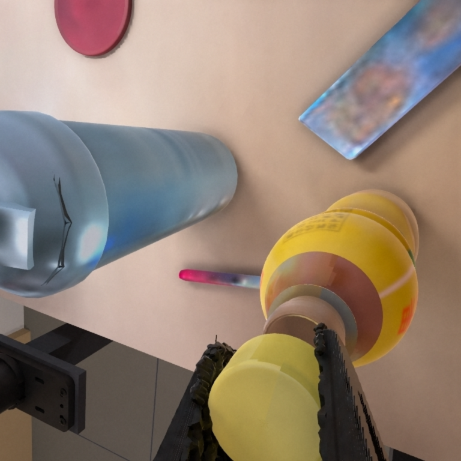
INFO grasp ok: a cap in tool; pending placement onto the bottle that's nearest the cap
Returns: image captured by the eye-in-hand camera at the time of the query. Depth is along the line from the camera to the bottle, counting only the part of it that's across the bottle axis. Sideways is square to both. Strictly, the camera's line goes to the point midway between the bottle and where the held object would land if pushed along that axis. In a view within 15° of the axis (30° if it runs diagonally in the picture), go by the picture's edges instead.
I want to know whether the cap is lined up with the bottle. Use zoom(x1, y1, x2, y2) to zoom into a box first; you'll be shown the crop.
zoom(190, 231, 420, 461)
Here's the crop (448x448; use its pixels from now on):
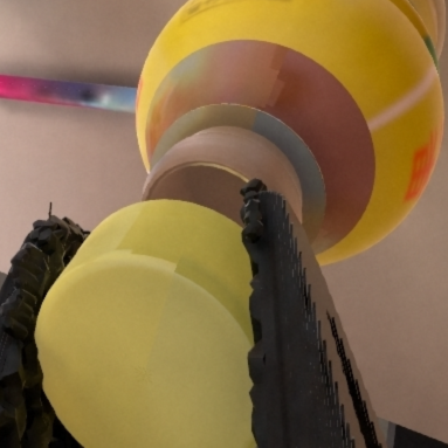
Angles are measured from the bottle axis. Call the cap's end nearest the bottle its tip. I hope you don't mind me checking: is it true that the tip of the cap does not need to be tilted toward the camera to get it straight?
No
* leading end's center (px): (178, 304)
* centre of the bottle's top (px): (209, 227)
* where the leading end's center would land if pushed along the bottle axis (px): (227, 223)
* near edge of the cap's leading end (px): (232, 218)
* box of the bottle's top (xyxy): [139, 156, 285, 297]
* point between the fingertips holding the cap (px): (163, 219)
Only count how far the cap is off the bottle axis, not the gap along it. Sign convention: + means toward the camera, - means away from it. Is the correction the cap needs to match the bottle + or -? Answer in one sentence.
The correction is -.
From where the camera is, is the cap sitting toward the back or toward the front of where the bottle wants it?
front
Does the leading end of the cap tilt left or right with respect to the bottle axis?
left
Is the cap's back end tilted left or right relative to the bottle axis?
right
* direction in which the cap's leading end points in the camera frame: [0.36, -0.14, 0.92]
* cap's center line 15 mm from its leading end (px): (148, 365)
